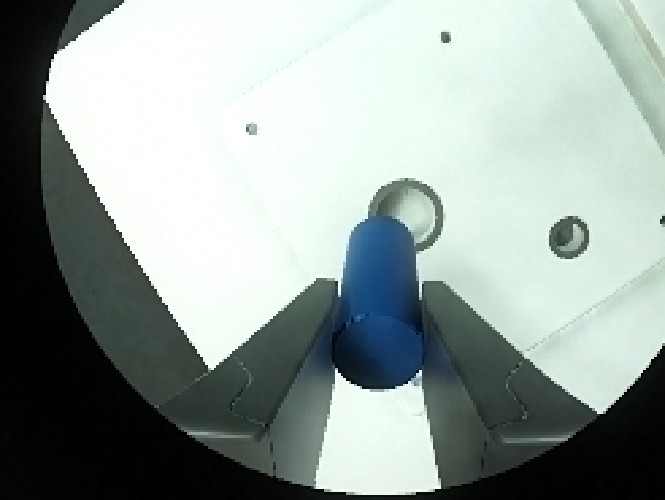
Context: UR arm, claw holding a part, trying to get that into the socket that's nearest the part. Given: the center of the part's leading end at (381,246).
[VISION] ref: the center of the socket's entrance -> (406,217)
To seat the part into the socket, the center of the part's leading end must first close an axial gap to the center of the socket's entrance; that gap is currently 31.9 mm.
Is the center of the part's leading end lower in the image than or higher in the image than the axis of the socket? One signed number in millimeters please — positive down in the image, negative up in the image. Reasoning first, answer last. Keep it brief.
Leading end at (381,246), socket at (406,217)
Gap along the axis ≈ 31.9 mm
Pushed straight in, it lands at (382,225)
Its miss has a component of 8.0 px down in the image
Scale that way ≈ 3.43 px/mm
Offset = 8.0 / 3.43 = 2.3 mm
So: 2.3
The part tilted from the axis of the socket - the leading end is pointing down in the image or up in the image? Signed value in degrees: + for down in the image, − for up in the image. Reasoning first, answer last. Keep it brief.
Leading end at (381,246)
30 mm back along its center line: (379,303)
If it were straight, that would be at (379,275)
The difference has a component of 28.5 px down in the image
At about 4.93 px/mm, that's 28.5 / 4.93 = 5.8 mm
Its rear end leans asin(5.8 / 30) = 11° that way, so its leading end points up in the image
So: -11
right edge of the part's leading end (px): (414,246)
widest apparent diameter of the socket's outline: 60 px
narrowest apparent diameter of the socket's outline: 59 px
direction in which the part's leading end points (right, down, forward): [-0.02, -0.23, 0.97]
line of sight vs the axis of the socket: 9 degrees
